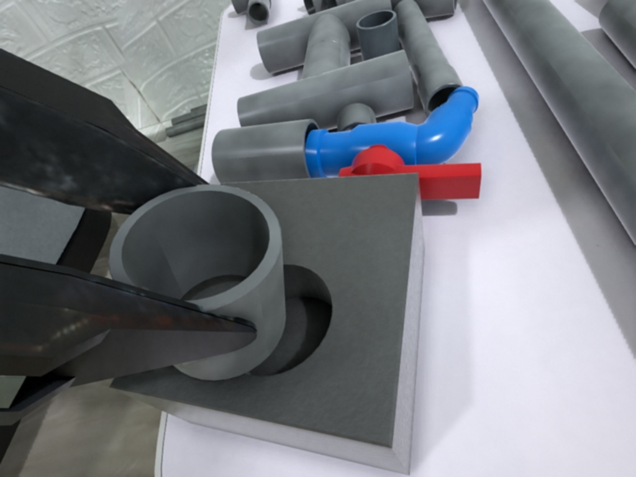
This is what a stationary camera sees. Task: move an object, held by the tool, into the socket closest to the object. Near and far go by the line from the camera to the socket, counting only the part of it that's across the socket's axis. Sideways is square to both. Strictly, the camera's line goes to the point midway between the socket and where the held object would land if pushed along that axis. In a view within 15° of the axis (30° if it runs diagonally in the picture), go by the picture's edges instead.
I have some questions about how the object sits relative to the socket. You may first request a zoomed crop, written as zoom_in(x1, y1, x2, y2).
zoom_in(80, 167, 390, 477)
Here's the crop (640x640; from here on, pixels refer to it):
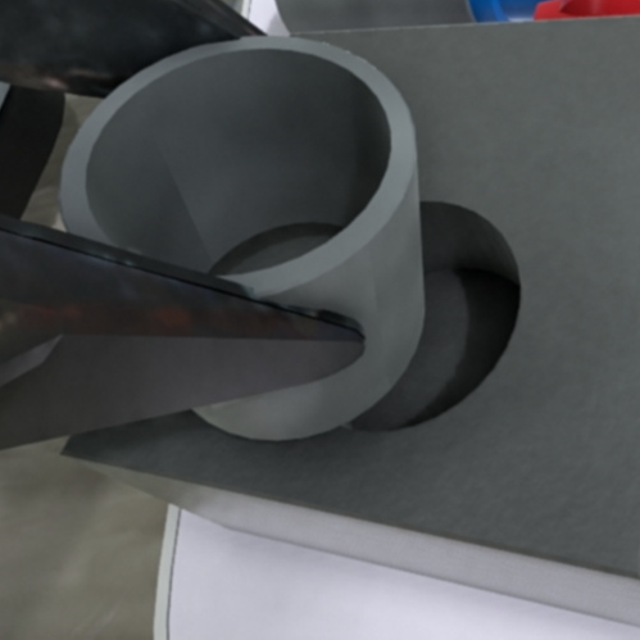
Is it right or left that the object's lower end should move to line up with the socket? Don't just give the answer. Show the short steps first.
Leading end at (297, 312), socket at (399, 304)
Gap along the axis ≈ 5.8 mm
Pushed straight in, it lands at (317, 331)
Its miss has a component of 78.7 px left
Scale that way ≈ 7.71 px/mm
Offset = 78.7 / 7.71 = 10.2 mm
=> Right
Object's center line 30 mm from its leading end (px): (249, 167)
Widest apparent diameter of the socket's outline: 258 px
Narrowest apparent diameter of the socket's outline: 205 px
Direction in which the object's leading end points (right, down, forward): [-0.04, 0.65, 0.76]
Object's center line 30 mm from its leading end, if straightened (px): (157, 175)
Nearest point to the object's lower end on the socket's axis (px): (383, 284)
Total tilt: 18°
